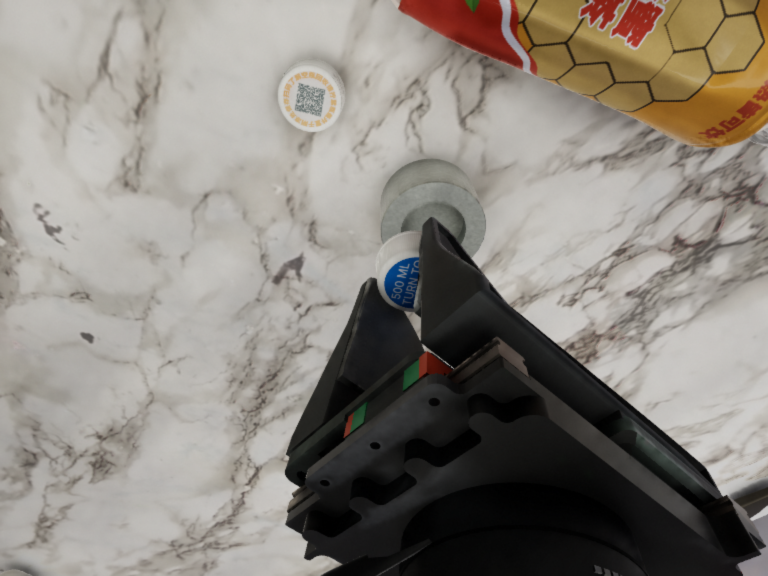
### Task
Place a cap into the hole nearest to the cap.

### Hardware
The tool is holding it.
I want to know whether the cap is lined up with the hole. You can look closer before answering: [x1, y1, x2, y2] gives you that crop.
[310, 150, 500, 340]
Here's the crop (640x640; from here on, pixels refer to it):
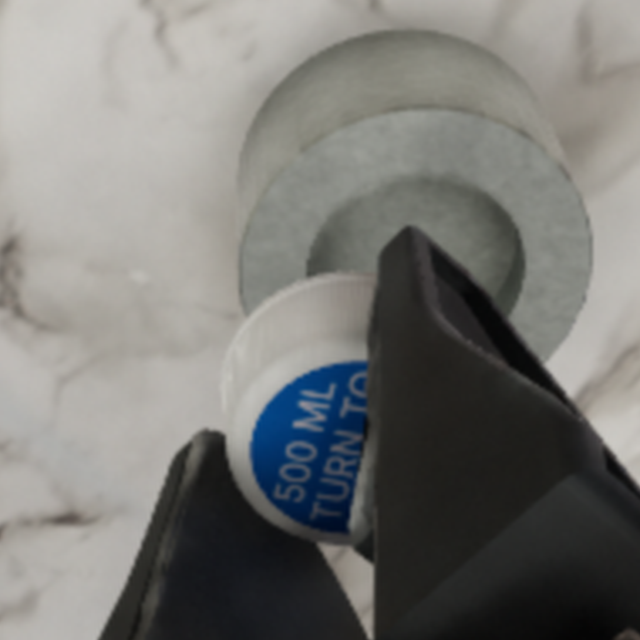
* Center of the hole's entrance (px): [415, 274]
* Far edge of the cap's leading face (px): [365, 481]
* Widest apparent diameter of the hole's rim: 221 px
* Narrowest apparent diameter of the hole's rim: 192 px
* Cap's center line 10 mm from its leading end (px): [352, 426]
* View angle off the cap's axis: 33°
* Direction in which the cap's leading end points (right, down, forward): [-0.01, -0.58, 0.81]
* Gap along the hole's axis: 40.8 mm
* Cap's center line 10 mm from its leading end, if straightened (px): [352, 425]
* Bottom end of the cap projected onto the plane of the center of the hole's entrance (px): [329, 232]
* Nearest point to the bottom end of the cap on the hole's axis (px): [447, 427]
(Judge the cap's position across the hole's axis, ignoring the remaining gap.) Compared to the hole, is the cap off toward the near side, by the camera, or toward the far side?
Toward the near side, 9.2 mm.
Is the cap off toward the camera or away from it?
toward
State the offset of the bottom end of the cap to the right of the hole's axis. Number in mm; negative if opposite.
-11.3
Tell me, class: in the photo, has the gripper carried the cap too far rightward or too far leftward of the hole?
It has carried it too far leftward.
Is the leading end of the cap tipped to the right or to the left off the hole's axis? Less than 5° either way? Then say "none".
none
